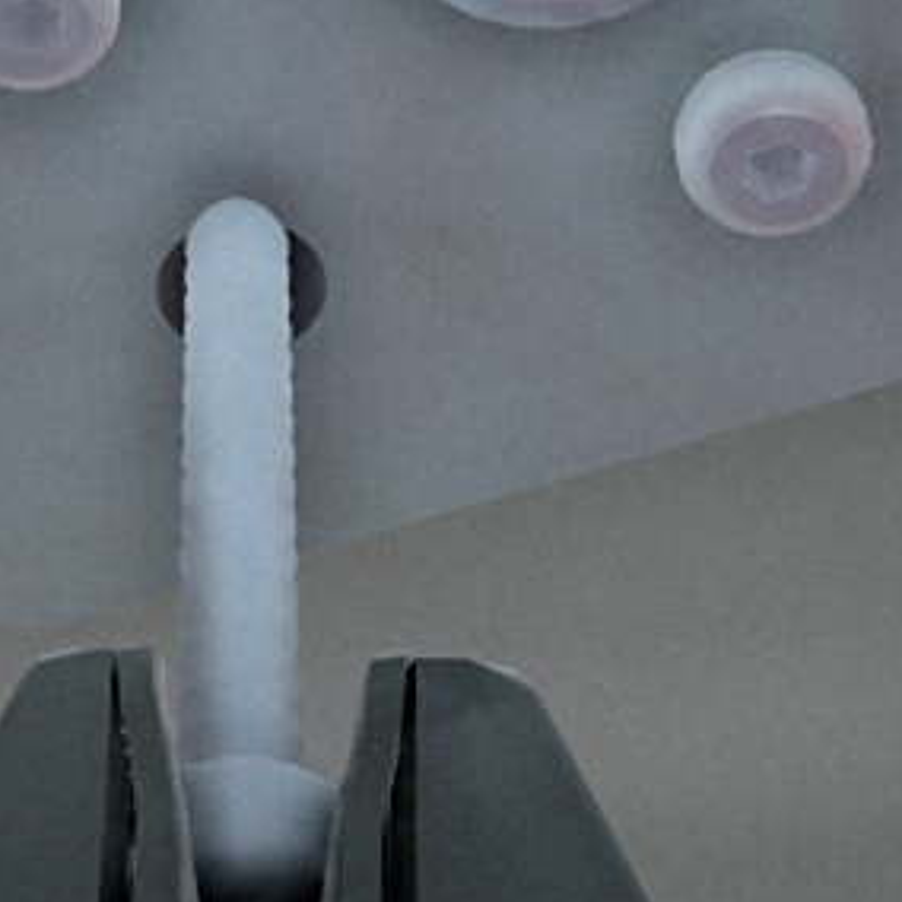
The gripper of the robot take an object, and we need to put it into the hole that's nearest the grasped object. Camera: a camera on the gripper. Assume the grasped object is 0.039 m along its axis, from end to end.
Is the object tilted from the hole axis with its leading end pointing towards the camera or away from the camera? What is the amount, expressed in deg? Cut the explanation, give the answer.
away, 10 deg
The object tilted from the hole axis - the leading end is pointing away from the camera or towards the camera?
away
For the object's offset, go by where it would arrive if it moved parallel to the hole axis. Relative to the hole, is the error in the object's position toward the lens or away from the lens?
Toward the lens
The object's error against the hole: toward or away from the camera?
Toward
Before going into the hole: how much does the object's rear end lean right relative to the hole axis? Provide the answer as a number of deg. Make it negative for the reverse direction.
0
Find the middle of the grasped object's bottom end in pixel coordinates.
[237, 235]
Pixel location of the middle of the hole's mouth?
[241, 288]
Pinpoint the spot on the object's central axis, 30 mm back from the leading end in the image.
[239, 771]
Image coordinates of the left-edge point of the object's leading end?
[185, 236]
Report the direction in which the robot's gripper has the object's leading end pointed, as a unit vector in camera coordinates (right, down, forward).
[-0.03, -0.35, 0.94]
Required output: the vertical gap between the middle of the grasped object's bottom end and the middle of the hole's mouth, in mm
1.5 mm
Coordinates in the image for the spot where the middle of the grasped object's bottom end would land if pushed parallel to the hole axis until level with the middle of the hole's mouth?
[236, 208]
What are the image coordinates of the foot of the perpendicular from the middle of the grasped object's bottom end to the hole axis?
[242, 316]
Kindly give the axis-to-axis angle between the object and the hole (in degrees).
10 deg
